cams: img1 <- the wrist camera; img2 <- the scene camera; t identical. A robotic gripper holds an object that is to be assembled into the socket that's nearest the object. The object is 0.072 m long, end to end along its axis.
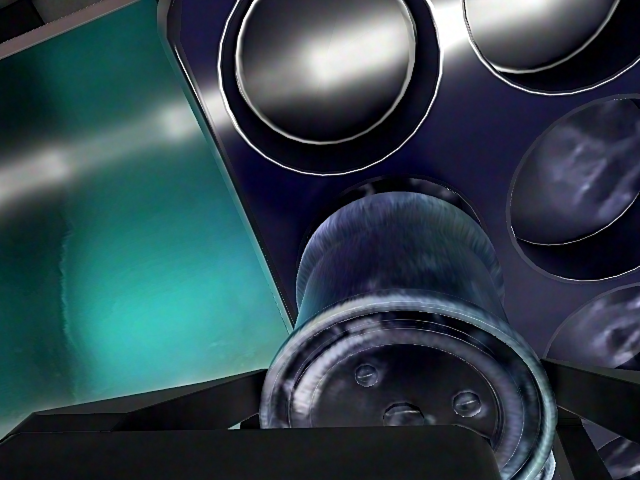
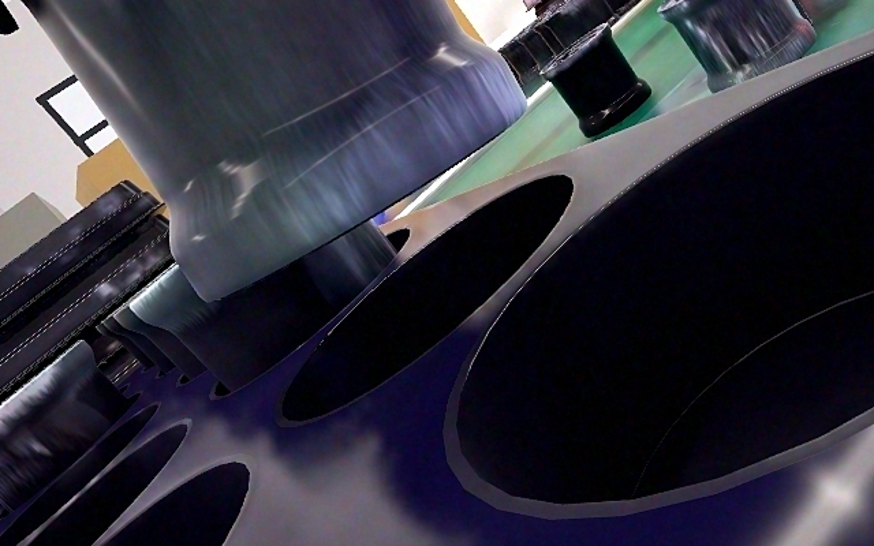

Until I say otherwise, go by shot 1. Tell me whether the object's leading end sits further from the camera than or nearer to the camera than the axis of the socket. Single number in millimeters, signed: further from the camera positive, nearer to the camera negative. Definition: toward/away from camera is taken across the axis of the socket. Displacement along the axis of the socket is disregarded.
-3.9
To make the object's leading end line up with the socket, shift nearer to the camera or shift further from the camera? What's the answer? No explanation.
further
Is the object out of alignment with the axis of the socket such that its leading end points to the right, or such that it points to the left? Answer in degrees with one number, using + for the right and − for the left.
+8
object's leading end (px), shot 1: (397, 282)
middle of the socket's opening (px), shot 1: (393, 265)
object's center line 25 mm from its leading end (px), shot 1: (399, 321)
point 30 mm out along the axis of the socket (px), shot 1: (407, 303)
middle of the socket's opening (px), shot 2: (423, 289)
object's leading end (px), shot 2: (368, 203)
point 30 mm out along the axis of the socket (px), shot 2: (327, 172)
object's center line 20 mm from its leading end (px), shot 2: (311, 111)
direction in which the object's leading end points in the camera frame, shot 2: [0.51, 0.84, 0.19]
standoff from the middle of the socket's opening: 20.7 mm
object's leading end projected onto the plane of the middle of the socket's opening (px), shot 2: (434, 285)
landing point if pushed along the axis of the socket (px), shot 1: (389, 257)
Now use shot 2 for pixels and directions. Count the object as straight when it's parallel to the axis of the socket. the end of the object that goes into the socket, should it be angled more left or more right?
right
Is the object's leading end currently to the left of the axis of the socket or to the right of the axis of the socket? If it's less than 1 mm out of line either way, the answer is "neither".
right
